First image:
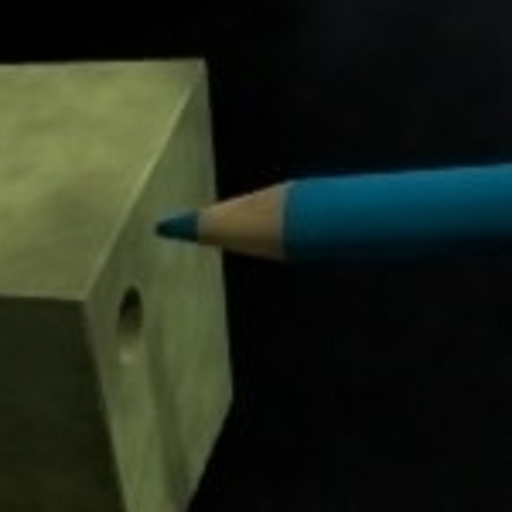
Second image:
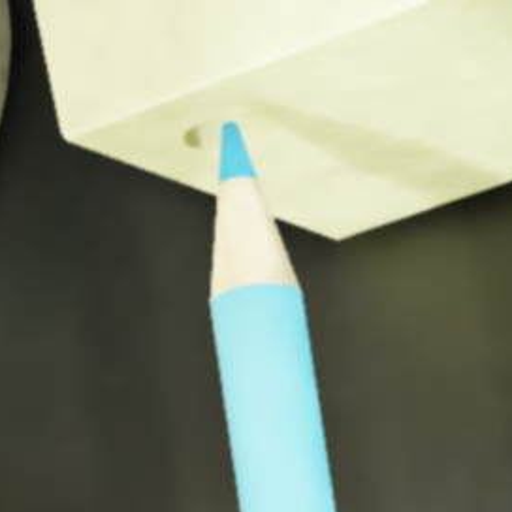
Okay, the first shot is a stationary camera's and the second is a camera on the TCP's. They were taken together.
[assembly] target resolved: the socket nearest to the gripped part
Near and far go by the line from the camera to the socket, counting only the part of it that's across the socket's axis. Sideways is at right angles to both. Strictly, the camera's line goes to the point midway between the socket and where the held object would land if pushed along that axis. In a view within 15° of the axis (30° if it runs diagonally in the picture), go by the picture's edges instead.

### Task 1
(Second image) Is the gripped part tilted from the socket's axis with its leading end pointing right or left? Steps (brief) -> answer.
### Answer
Leading end at (229, 121)
20 mm back along its center line: (266, 366)
If it were straight, that would be at (282, 369)
The difference has a component of 15.4 px left
At about 13.03 px/mm, that's 15.4 / 13.03 = 1.2 mm
Its tail end leans asin(1.2 / 20) = 3° that way, so its leading end points right
=> right
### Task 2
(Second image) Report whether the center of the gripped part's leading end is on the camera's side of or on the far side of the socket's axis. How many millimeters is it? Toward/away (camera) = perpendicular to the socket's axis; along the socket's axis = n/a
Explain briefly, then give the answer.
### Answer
The second image: leading end at (229, 121), socket at (229, 131)
The first image: leading end at (155, 229), socket at (129, 325)
Let g be the gap along the axis, d the offset away from the second image's camera, and s the offset to the right in the second image
s ≈ 0.2 mm
In the second image it looks -0.7 mm out along the axis: 0.94 g + 0.33 d = -0.7
In the first image it looks -9.1 mm across the axis (down is positive): 0.98 d - 0.21 s = -9.1
Solving: g = 2.5 mm, d = -9.2 mm
=> camera's side, 9.2 mm
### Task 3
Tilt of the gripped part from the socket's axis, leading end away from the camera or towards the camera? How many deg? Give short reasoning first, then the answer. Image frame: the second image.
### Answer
If it were straight, the gripped part would be seen about 70° from end-on
It's seen about 66° from end-on
Its tail end leans 70 - 66 = 4° towards the camera, so its leading end points away from the camera
=> away, 4°
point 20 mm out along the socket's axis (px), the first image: (312, 336)
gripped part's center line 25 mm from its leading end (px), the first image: (402, 216)
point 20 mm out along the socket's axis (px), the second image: (279, 365)
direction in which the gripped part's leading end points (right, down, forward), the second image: [-0.16, -0.98, 0.13]
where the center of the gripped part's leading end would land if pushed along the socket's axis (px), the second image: (222, 90)
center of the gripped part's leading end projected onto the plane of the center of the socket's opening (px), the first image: (132, 228)
